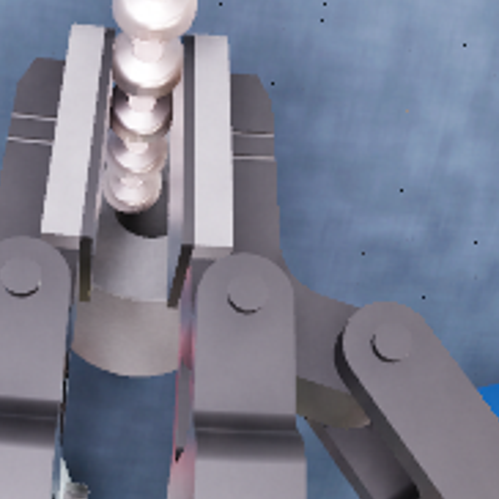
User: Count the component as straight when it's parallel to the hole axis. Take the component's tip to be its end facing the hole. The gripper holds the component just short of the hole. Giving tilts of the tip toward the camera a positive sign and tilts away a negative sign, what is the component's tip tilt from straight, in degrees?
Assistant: -12°
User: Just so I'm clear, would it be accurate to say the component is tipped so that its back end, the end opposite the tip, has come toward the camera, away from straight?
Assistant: Yes
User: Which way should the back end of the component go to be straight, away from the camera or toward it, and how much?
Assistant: Away from the camera, 12 degrees.
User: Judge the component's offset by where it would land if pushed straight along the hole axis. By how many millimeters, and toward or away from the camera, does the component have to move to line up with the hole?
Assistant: 2 mm toward the camera.
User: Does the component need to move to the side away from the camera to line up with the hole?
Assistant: No
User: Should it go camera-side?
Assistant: Yes.
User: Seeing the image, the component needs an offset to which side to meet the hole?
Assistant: The right
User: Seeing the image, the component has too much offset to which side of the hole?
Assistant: The left
